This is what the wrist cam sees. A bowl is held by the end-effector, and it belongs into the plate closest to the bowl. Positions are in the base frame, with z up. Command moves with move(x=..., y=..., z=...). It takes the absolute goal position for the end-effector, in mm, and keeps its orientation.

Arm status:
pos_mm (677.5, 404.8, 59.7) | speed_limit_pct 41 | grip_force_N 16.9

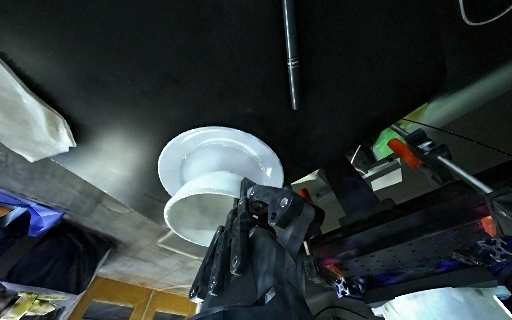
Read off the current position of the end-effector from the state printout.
(677.5, 404.8, 59.7)

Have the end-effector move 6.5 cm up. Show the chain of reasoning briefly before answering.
Now at (677.5, 404.8, 59.7)
Move by (0.0, 0.0, 65.0)
x: 677.5 + 0.0 = 677.5
y: 404.8 + 0.0 = 404.8
z: 59.7 + 65.0 = 124.7
Answer: move(x=677.5, y=404.8, z=124.7)
